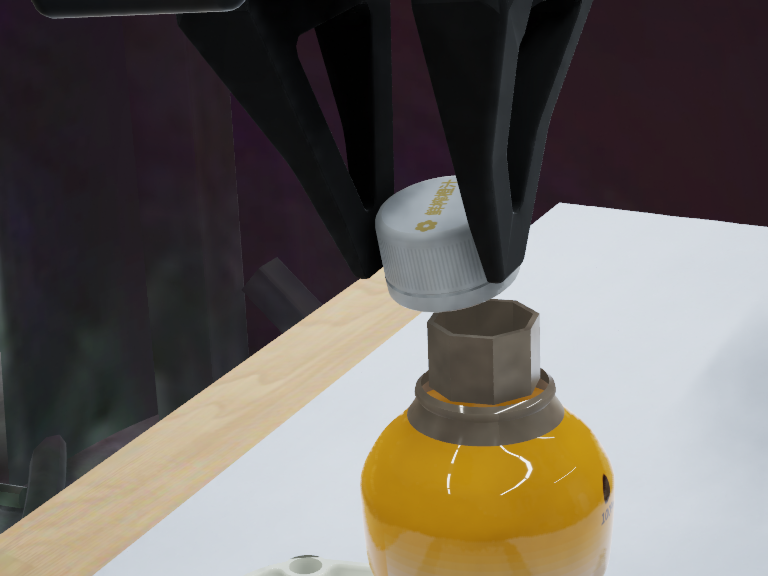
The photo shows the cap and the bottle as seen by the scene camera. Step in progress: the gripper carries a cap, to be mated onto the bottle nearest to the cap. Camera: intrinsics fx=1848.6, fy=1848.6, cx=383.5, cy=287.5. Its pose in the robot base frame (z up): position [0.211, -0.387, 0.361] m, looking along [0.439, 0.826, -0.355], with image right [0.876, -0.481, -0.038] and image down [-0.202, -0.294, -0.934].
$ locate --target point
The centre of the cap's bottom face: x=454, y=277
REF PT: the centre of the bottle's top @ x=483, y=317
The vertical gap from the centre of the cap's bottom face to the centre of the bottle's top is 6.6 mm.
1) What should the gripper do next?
Swing the cap's back end 10° right and 9° away from the camera, pivoting on its lower end. Shift the cap 6.5 mm right and 9.2 mm towards the camera. Then slide it straight on.

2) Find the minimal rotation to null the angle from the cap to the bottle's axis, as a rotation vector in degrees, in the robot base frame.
[-3, 13, 0]

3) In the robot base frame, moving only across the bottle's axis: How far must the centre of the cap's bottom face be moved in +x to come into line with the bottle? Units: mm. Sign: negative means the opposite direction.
0.9
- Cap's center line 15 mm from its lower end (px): x=441, y=220
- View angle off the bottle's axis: 68°
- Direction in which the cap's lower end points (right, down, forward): [0.21, 0.85, 0.48]
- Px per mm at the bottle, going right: 4.4
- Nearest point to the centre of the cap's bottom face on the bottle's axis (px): x=482, y=290
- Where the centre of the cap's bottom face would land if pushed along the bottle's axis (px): x=454, y=303
